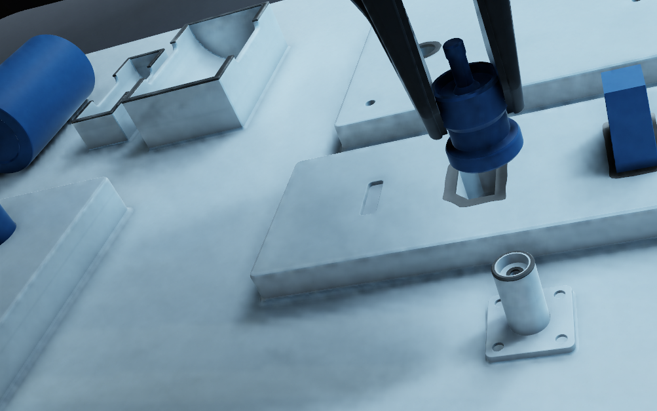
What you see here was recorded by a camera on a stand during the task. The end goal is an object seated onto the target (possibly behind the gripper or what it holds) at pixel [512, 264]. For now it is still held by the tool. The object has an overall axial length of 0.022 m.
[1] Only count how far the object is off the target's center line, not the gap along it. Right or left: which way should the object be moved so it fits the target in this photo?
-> left
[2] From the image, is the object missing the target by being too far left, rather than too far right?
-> No
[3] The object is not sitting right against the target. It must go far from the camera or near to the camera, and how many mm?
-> Near to the camera, by 6.1 mm.
